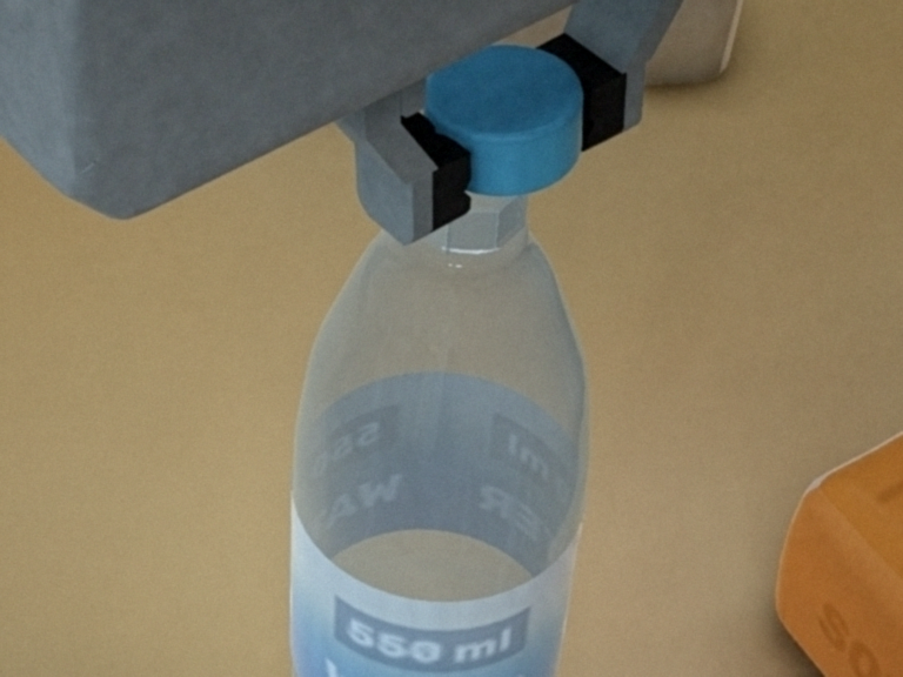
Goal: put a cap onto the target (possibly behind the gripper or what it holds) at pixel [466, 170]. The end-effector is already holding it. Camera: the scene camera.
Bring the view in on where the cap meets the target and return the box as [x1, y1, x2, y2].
[290, 0, 670, 380]
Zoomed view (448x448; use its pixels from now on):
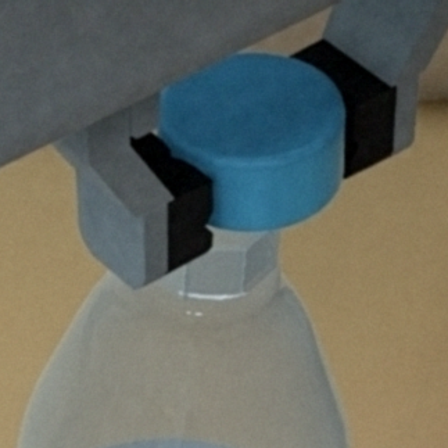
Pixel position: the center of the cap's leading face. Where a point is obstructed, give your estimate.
(250, 176)
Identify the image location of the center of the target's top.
(207, 201)
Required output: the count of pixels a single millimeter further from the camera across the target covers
4.1
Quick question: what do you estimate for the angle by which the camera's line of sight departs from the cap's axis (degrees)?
52°
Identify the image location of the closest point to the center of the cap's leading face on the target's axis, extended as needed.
(208, 187)
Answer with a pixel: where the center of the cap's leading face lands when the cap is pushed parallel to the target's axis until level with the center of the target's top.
(249, 191)
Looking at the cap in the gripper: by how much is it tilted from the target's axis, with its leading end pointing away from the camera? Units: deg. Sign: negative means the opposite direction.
-4
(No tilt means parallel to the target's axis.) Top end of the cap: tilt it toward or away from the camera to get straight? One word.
toward
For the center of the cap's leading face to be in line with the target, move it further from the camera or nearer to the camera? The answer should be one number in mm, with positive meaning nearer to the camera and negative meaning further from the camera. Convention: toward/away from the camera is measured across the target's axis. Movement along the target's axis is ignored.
+3.5
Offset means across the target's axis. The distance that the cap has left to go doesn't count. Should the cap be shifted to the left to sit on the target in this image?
Yes
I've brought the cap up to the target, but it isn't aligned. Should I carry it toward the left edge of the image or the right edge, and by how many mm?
The left edge, 6.8 mm
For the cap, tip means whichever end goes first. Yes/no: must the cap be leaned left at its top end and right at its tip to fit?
no
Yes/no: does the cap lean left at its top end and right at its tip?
yes
